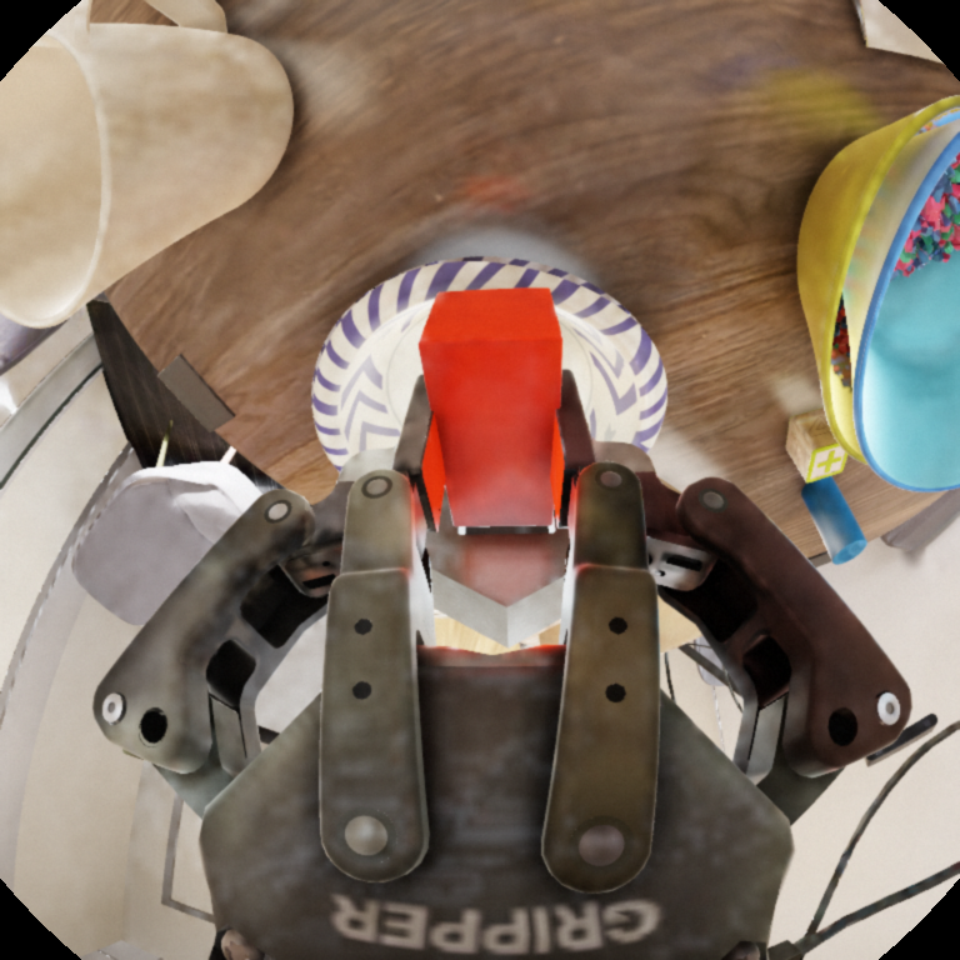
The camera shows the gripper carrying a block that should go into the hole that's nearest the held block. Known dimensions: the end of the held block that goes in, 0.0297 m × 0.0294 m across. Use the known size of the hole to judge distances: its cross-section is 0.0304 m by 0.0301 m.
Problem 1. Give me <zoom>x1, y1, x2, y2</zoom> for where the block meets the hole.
<zoom>350, 200, 770, 620</zoom>
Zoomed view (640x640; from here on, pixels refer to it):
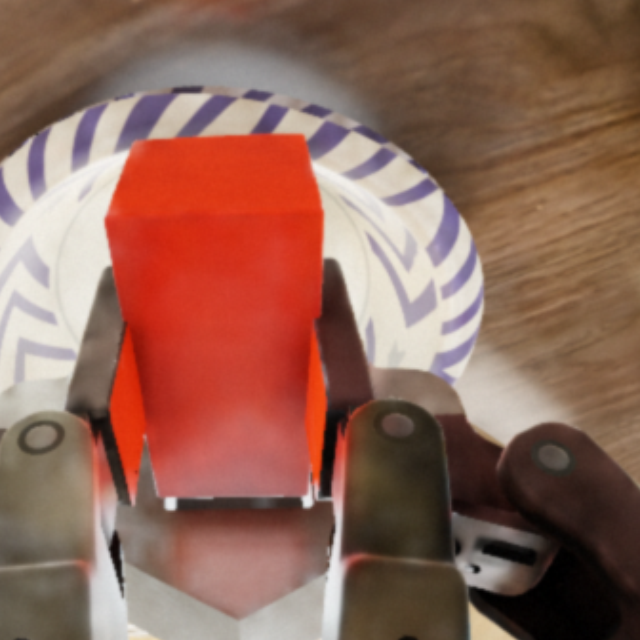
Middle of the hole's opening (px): (237, 452)
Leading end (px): (233, 443)
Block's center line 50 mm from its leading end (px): (218, 226)
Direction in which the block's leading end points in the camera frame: [0.08, 0.70, 0.71]
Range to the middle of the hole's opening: 14.1 cm
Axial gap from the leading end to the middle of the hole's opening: 6.0 mm
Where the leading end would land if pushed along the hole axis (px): (234, 461)
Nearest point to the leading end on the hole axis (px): (236, 433)

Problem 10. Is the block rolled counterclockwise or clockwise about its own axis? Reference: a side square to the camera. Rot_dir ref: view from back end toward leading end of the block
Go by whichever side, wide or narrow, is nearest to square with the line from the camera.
Clockwise

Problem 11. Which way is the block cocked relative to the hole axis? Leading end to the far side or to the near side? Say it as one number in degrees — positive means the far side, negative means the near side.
-1

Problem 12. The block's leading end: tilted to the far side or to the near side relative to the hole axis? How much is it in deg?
Near side, 1°

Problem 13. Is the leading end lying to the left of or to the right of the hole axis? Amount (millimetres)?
Left, 0.8 mm

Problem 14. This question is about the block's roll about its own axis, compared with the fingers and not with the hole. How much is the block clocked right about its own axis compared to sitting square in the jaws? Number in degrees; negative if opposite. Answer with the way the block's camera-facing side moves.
-2

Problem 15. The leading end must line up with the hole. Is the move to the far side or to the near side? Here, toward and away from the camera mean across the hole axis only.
Far side

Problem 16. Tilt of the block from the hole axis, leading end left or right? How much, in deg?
Right, 1°

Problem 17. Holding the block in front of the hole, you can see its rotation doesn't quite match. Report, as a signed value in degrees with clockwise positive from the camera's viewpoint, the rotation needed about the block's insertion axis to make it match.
-2 degrees

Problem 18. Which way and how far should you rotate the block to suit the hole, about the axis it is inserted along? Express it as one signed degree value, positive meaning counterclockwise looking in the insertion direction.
+2°
